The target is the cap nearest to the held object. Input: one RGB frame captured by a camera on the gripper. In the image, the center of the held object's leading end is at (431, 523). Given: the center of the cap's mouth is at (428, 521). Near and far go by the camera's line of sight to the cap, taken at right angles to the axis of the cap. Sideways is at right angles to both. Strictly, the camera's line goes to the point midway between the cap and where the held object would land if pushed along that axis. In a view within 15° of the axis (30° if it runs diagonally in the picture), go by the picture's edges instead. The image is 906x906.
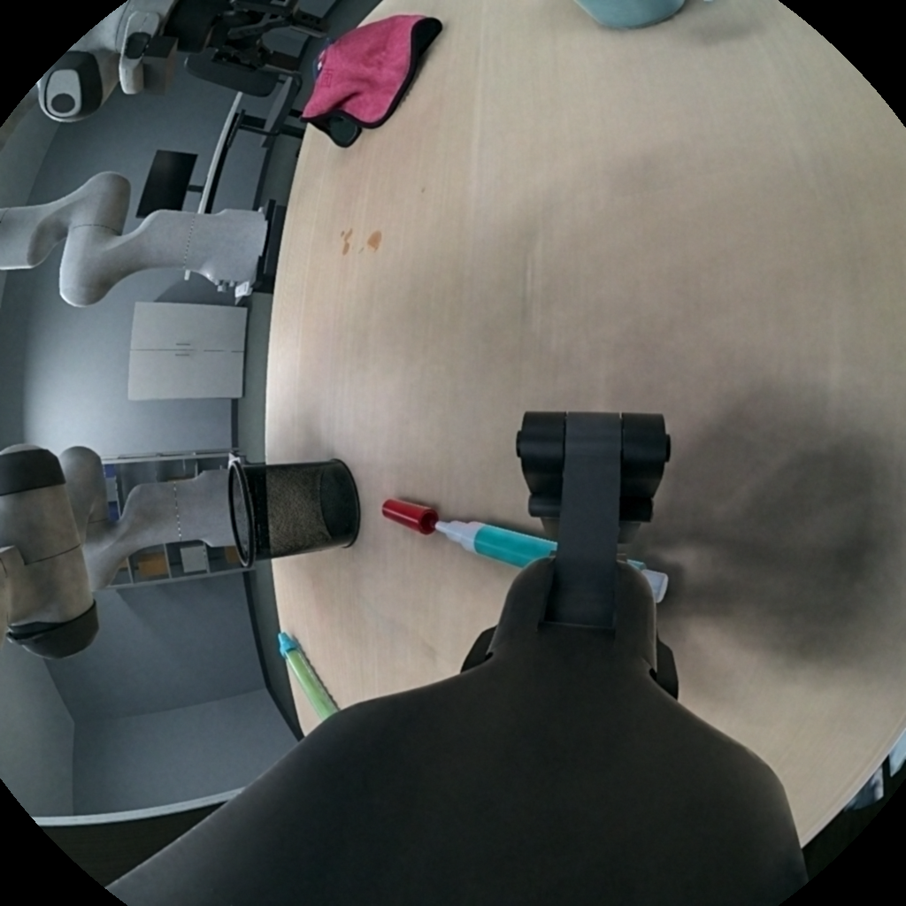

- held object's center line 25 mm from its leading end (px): (459, 532)
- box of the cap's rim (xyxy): [420, 512, 436, 531]
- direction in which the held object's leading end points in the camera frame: [-0.67, -0.07, 0.74]
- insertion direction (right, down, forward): [-0.68, -0.08, 0.73]
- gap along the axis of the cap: 5 mm
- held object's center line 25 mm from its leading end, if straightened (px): (459, 532)
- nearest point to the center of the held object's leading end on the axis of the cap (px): (433, 523)
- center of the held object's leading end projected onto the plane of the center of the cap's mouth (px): (426, 521)

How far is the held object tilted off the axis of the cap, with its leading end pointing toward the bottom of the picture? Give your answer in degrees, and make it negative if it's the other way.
0

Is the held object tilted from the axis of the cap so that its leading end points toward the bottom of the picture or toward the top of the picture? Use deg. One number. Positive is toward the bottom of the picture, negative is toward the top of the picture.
0

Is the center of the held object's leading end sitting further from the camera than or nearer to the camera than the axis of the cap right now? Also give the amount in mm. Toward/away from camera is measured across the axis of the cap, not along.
2 mm nearer

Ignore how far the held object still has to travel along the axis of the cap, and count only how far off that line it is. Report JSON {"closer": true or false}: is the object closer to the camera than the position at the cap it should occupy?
{"closer": true}

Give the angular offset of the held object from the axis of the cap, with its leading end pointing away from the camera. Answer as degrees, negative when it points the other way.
1
